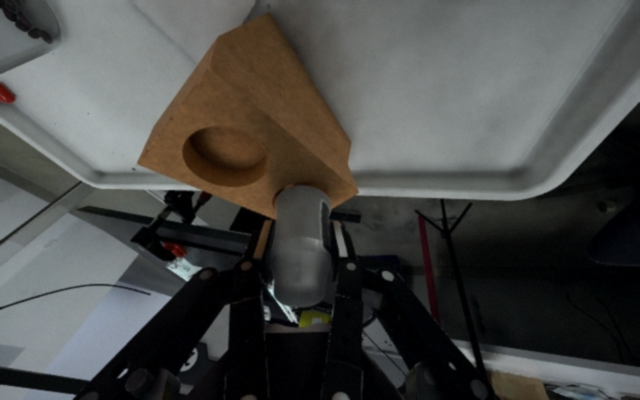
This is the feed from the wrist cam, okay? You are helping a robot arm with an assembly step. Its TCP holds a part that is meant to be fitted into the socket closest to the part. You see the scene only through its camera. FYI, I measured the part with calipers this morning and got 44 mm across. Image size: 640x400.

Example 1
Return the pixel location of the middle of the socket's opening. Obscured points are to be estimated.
(301, 201)

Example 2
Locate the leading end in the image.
(303, 206)

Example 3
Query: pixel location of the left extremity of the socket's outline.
(272, 206)

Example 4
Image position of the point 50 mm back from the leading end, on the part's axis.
(300, 264)

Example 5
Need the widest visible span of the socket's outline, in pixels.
58 px

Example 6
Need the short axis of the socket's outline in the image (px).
34 px

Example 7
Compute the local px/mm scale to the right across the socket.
1.2

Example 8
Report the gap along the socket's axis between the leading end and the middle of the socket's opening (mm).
7.1 mm

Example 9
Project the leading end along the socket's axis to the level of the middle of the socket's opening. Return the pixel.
(302, 199)

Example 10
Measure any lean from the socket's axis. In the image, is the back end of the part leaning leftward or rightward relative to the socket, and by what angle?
Leftward, 9°

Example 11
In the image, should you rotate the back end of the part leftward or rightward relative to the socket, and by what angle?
Rightward, 9°

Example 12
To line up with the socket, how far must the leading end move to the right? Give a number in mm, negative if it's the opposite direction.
-0.8

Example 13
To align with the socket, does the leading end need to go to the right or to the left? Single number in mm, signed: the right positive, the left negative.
-0.8

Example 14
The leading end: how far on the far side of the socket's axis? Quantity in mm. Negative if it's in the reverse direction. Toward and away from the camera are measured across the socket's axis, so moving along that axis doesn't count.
-2.1

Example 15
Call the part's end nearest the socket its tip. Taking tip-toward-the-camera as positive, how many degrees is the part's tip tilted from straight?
-10 degrees

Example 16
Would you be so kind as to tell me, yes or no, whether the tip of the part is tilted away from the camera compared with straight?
Yes

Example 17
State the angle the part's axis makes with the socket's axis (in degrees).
14°
